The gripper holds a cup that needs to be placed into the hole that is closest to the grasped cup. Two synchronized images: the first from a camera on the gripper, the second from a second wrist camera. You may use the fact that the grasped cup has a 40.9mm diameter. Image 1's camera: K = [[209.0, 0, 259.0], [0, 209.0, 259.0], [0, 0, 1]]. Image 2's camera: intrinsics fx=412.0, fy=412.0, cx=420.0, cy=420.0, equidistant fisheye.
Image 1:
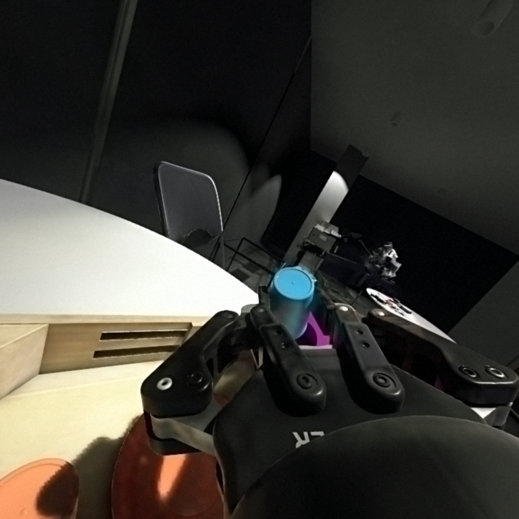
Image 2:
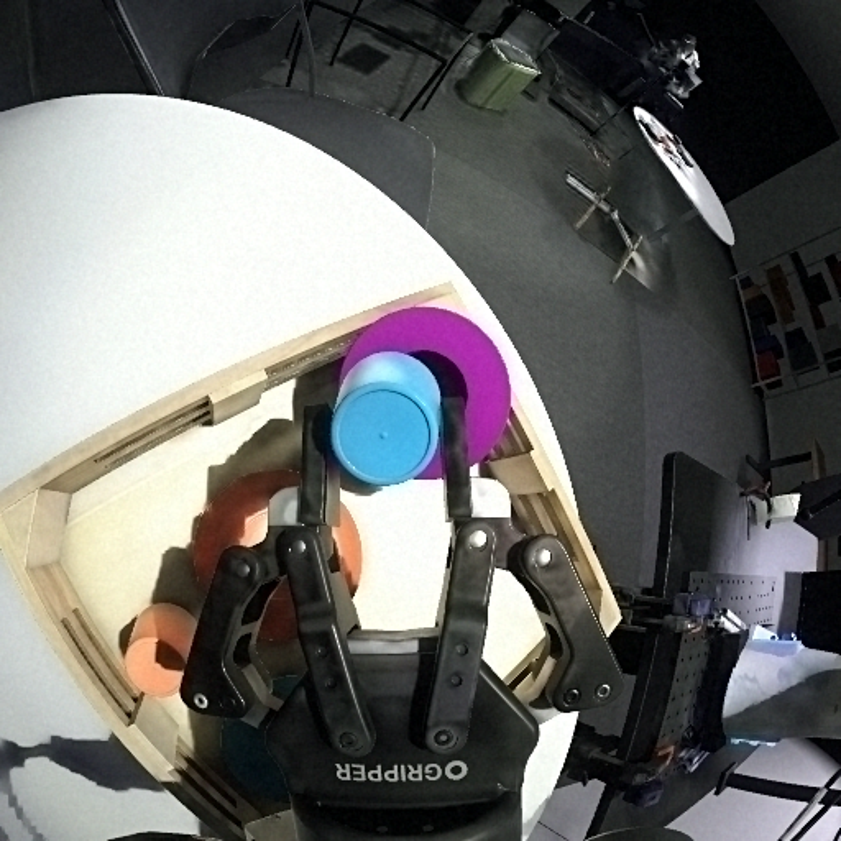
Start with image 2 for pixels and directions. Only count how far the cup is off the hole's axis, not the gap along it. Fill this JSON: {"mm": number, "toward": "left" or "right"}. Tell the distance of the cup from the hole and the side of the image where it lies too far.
{"mm": 9.2, "toward": "left"}
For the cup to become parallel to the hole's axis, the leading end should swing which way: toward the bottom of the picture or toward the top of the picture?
Down
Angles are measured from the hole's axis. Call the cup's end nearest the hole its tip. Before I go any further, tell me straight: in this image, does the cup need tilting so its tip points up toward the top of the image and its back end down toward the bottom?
No
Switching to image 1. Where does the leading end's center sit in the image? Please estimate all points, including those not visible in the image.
(284, 318)
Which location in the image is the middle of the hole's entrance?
(294, 336)
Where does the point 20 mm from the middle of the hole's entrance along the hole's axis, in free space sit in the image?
(294, 326)
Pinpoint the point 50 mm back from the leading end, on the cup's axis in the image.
(292, 285)
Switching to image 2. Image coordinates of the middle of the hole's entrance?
(422, 395)
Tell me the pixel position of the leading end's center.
(389, 402)
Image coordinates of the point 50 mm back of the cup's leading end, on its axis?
(383, 433)
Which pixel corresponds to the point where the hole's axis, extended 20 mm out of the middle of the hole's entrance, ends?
(416, 400)
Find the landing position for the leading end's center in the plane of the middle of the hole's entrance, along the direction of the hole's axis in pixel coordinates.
(403, 394)
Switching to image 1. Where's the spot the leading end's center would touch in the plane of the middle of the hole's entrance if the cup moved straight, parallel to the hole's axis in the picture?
(285, 336)
